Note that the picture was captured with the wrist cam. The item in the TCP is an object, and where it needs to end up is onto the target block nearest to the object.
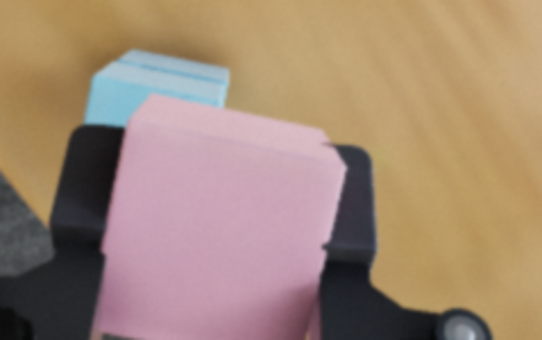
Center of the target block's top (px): (144, 152)
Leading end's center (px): (218, 195)
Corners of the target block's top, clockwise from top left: (91, 73), (222, 101), (195, 228), (67, 202)
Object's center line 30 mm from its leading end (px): (214, 247)
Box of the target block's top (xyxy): [67, 73, 222, 228]
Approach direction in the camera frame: [-0.01, -0.12, 0.99]
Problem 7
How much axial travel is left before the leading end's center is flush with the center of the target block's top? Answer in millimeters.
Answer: Can't tell exactly when looking along the axis: about 40 to 61 mm. A side view would settle it.
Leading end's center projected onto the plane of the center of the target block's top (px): (223, 139)
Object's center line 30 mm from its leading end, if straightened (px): (213, 253)
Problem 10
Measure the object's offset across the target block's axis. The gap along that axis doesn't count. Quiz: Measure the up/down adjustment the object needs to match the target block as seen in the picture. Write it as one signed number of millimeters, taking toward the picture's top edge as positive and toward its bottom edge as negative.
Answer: -2.8 mm
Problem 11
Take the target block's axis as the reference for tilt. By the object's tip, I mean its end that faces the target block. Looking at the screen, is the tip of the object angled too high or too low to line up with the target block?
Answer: Too low
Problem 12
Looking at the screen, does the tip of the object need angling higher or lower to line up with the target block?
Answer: Higher
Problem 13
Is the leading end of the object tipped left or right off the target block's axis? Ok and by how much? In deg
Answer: 0°
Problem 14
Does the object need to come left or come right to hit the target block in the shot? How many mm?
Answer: Left, 18.0 mm
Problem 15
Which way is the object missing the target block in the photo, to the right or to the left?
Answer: It's missing it to the right.
